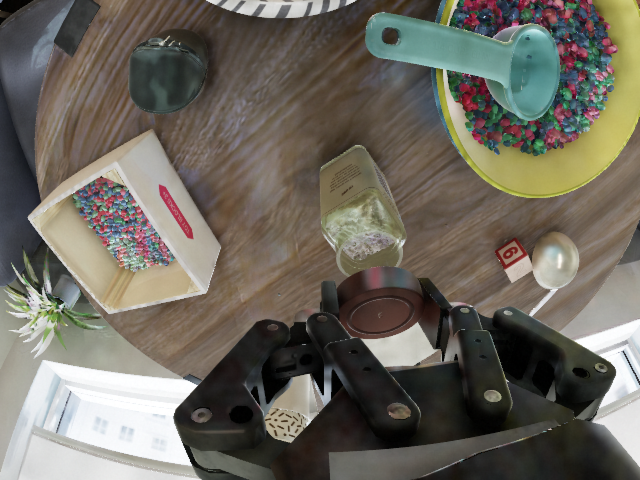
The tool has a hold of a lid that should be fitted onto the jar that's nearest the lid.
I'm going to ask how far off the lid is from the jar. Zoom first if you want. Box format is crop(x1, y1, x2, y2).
crop(270, 210, 450, 390)
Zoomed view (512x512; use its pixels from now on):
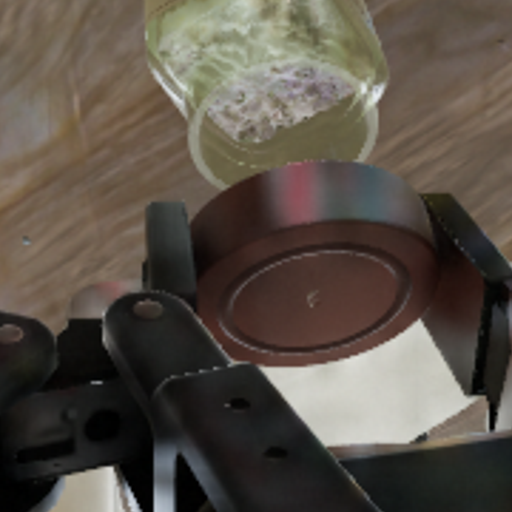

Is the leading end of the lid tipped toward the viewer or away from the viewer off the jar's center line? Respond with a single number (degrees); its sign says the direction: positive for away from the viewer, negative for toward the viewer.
-5

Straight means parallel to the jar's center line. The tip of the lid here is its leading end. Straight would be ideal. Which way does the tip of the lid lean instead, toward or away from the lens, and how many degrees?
Toward the lens, 5°

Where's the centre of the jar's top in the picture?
(284, 135)

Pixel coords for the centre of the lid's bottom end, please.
(304, 245)

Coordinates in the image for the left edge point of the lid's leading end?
(179, 267)

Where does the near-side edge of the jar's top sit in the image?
(269, 60)

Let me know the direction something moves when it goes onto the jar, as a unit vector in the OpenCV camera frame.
[-0.02, -0.62, 0.78]

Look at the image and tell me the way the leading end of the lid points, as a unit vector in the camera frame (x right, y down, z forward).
[-0.03, -0.68, 0.73]

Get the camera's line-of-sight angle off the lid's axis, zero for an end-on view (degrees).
54°

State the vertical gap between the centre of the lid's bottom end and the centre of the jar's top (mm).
29 mm

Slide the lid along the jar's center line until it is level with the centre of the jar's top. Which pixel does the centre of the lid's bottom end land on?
(283, 135)

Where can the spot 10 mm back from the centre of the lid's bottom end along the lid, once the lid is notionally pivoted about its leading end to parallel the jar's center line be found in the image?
(312, 288)
